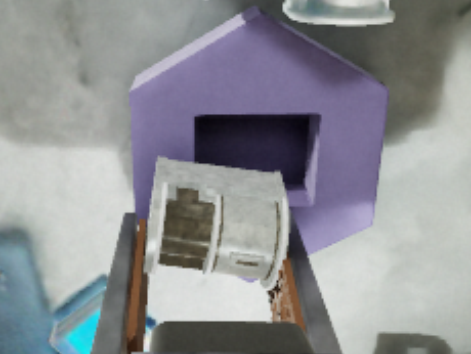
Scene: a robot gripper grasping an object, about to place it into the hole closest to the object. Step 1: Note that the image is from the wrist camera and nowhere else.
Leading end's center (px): (210, 203)
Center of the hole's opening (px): (255, 161)
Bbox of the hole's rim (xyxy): [193, 113, 321, 206]
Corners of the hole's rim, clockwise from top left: (193, 114), (321, 113), (313, 206), (193, 205)
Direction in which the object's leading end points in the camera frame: [0.05, -0.53, 0.85]
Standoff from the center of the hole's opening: 5.9 mm
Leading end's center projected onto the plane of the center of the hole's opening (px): (210, 195)
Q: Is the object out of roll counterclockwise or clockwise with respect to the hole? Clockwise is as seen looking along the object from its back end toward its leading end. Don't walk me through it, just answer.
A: Clockwise
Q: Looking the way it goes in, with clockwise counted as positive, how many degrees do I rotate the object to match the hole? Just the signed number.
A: -9
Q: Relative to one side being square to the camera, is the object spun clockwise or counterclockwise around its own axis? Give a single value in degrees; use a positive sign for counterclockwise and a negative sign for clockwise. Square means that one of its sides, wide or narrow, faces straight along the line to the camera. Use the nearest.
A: -13
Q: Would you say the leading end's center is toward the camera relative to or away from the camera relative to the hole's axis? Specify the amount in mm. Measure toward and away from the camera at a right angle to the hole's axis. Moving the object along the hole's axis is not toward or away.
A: Away, 9.3 mm
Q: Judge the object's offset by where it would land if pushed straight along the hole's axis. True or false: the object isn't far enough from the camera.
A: False
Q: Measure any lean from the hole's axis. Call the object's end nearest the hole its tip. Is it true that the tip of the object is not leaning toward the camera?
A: No
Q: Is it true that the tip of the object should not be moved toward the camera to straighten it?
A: Yes
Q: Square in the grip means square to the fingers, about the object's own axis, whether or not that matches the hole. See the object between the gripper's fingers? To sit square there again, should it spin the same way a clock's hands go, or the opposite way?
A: It should spin the opposite way to a clock's hands, by 9°.
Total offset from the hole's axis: 17.8 mm
